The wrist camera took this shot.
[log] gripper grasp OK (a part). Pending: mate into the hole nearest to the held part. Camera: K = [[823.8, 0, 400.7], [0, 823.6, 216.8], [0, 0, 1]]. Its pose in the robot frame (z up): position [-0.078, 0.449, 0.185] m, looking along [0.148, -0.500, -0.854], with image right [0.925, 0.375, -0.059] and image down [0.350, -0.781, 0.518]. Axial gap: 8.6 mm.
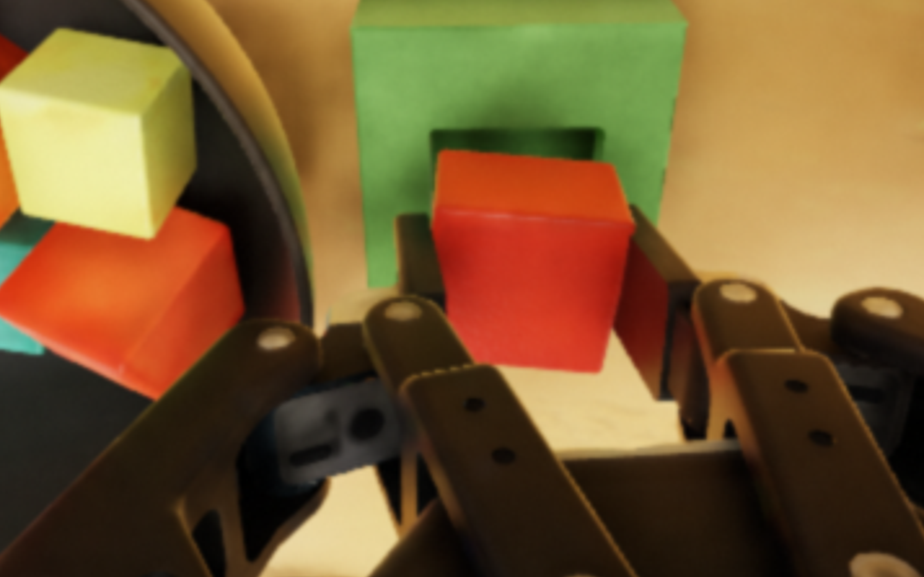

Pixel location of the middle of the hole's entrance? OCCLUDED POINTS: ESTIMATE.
(513, 202)
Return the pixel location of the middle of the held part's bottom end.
(515, 228)
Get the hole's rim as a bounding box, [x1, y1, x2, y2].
[428, 127, 605, 269]
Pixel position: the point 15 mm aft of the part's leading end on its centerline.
(519, 266)
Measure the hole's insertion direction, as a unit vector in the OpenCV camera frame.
[0.06, -0.52, 0.85]
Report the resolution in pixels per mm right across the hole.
4.5
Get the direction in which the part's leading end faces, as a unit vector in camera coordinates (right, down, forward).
[0.07, -0.49, 0.87]
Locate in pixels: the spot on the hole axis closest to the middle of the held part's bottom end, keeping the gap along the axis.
(515, 222)
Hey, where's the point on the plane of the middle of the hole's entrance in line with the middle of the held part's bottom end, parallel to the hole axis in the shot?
(513, 208)
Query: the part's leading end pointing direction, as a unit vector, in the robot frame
[0.02, -0.02, -1.00]
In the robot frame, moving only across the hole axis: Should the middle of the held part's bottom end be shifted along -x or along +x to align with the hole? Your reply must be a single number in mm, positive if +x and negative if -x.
-1
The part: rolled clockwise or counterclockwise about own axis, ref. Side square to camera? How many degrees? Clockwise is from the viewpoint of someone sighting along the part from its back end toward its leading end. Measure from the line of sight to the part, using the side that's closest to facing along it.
Clockwise, 12 deg
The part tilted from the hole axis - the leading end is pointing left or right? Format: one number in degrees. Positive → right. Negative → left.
0
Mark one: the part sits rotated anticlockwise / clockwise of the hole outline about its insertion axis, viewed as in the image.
clockwise
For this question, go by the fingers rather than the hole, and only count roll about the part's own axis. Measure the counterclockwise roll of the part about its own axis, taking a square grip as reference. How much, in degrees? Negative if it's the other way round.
-5
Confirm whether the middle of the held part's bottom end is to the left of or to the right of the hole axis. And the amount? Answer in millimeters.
0 mm
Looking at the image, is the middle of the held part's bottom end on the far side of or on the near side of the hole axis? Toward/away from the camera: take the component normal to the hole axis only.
Far side
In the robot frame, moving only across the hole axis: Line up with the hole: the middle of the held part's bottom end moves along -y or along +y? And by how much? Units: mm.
+y, 1 mm
